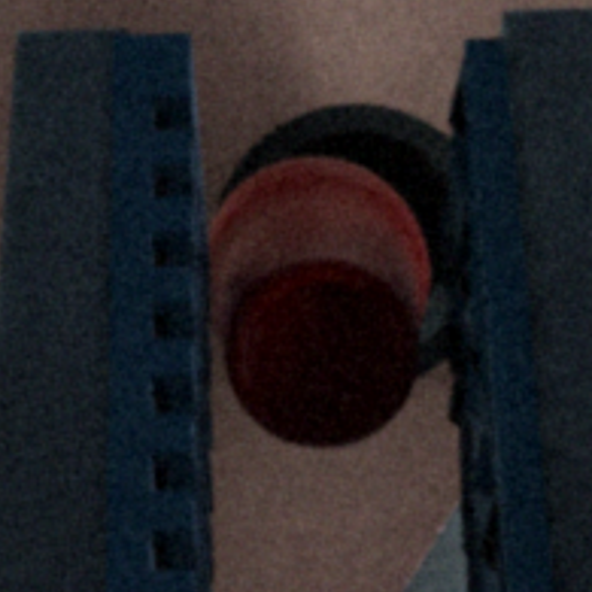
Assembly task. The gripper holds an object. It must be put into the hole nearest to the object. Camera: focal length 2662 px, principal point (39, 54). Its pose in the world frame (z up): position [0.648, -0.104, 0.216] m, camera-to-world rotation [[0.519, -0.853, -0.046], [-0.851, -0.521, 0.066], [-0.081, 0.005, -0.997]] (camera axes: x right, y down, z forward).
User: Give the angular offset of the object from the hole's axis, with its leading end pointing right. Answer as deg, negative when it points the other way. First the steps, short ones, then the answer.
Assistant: Leading end at (314, 266)
30 mm back along its center line: (321, 348)
If it were straight, that would be at (326, 313)
The difference has a component of 5.8 px left
At about 18.97 px/mm, that's 5.8 / 18.97 = 0.3 mm
Its back end leans asin(0.3 / 30) = 1° that way, so its leading end points right
=> +1

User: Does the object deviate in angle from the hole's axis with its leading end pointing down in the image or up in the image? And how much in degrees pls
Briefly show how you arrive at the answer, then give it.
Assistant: Leading end at (314, 266)
30 mm back along its center line: (321, 348)
If it were straight, that would be at (326, 313)
The difference has a component of 35.3 px down in the image
At about 18.86 px/mm, that's 35.3 / 18.86 = 1.9 mm
Its back end leans asin(1.9 / 30) = 4° that way, so its leading end points up in the image
=> Up, 4 degrees

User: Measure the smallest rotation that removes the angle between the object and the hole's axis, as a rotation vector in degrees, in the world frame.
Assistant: [-1, 3, 0]

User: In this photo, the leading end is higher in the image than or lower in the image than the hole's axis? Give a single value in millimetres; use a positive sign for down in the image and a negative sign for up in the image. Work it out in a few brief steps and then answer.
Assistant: Leading end at (314, 266), hole at (355, 247)
Gap along the axis ≈ 7.8 mm
Pushed straight in, it lands at (311, 256)
Its miss has a component of 9.3 px down in the image
Scale that way ≈ 14.9 px/mm
Offset = 9.3 / 14.9 = 0.6 mm
=> +0.6

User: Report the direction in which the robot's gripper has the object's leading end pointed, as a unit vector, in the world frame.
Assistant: [0.06, 0.02, -1.00]

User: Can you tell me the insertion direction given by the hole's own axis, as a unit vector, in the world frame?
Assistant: [0.00, 0.00, -1.00]

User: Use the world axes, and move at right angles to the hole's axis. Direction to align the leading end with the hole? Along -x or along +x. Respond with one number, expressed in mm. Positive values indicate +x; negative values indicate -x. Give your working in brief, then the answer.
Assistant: Move right ≈ 2.9 mm, along [0.52, -0.85, 0.00]
Move down in the image ≈ -0.6 mm, along [-0.85, -0.52, 0.00]
x: 2.9 × 0.52 + -0.6 × -0.85 = 2.0 mm
=> +2.0
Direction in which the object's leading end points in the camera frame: [0.09, -0.07, 0.99]
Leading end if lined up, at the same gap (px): (360, 256)
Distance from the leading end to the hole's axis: 3.0 mm
